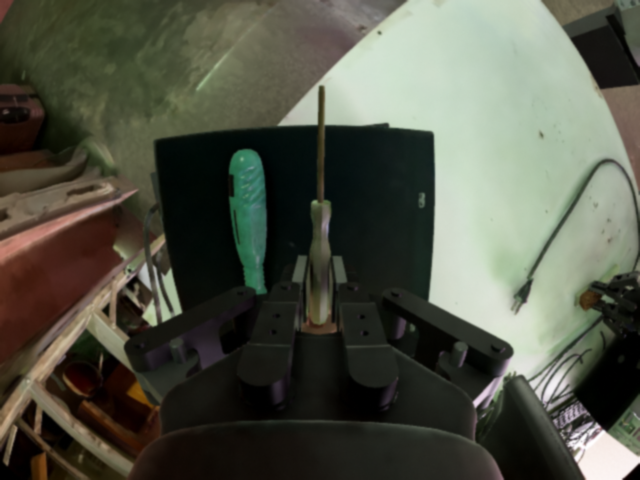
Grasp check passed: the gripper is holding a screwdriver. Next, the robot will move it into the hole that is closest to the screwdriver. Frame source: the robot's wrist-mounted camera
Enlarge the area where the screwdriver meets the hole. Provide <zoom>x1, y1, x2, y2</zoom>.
<zoom>280, 230, 380, 330</zoom>
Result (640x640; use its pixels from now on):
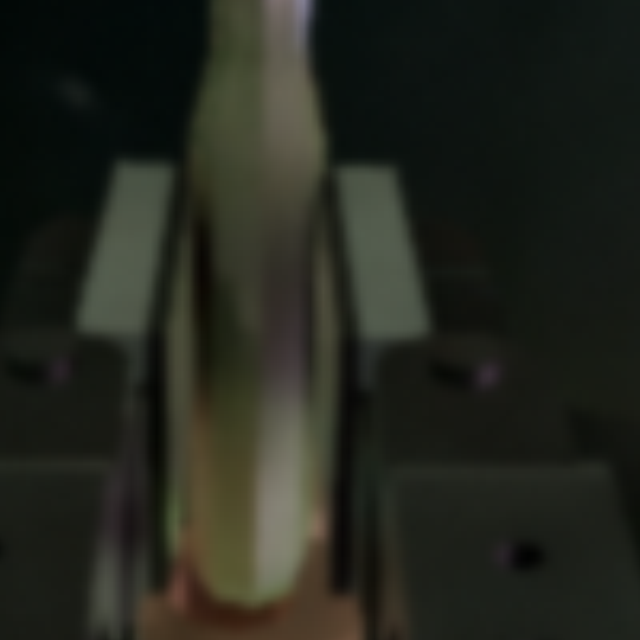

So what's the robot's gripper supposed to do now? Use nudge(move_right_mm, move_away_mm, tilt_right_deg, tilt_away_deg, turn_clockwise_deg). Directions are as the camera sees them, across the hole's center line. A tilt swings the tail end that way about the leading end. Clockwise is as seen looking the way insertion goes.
nudge(-1.6, 0.4, 0, 8, 0)
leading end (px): [249, 571]
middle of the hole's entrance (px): [232, 592]
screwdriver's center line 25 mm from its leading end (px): [250, 362]
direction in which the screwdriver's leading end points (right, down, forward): [-0.01, 0.91, 0.41]
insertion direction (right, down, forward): [0.00, 0.96, 0.28]
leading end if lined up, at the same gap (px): [232, 569]
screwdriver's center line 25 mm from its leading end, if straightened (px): [248, 344]
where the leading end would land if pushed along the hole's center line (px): [249, 594]
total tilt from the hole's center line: 8°
